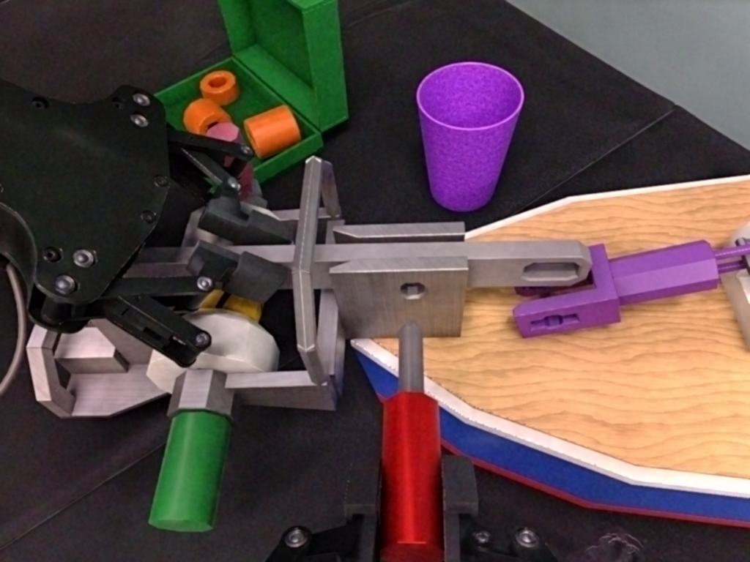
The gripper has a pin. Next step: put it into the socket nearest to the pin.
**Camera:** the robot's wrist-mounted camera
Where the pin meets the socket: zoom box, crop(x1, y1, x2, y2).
crop(310, 230, 520, 440)
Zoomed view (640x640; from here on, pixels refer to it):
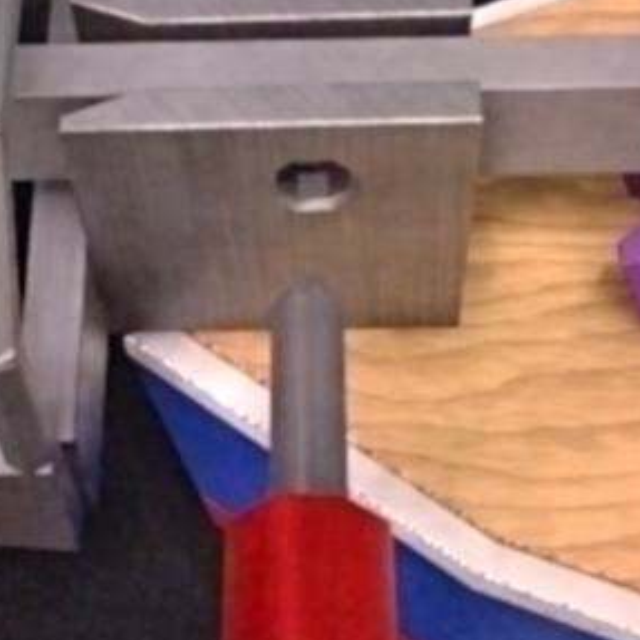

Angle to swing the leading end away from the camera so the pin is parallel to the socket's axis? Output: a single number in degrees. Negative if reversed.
-12

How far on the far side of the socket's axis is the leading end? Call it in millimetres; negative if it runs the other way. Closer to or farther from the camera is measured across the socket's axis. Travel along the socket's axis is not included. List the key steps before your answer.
Leading end at (307, 284), socket at (313, 185)
Gap along the axis ≈ 19.3 mm
Pushed straight in, it lands at (305, 143)
Its miss has a component of 42.2 px closer to the camera
Scale that way ≈ 4.56 px/mm
Offset = 42.2 / 4.56 = 9.3 mm
Answer: -9.3
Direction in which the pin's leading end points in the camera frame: [0.04, -0.70, 0.71]
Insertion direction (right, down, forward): [0.03, -0.83, 0.56]
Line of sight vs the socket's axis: 57 degrees
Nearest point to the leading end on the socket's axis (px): (315, 323)
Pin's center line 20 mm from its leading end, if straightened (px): (309, 448)
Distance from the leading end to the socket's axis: 9.3 mm
